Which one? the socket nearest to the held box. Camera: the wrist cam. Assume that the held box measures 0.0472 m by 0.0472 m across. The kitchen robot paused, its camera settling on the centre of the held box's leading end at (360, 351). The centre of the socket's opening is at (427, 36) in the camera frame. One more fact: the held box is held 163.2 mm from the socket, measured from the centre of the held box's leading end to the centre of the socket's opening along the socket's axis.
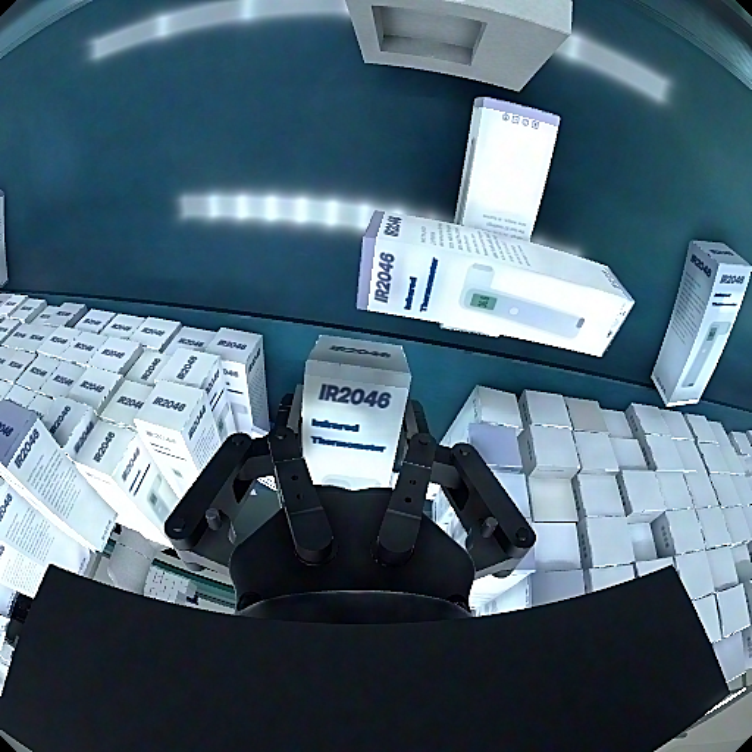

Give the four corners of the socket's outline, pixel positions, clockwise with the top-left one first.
(371, 5), (487, 22), (470, 65), (380, 51)
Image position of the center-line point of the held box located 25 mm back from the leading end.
(353, 396)
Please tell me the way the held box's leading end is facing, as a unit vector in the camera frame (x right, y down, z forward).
[0.15, -0.93, -0.34]
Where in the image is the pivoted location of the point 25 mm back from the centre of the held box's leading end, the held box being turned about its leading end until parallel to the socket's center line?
(353, 395)
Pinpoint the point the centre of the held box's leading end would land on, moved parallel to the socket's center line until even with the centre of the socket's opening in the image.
(415, 34)
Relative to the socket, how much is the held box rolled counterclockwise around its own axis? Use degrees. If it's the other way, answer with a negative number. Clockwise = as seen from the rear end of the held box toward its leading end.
-5.5
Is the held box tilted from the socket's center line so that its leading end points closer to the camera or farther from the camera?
farther
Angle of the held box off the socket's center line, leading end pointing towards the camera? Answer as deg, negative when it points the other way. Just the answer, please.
-4.1
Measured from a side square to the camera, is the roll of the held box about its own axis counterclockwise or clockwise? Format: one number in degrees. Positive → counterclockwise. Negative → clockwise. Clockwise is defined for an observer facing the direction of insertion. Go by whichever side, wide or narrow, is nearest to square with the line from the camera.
-1.0
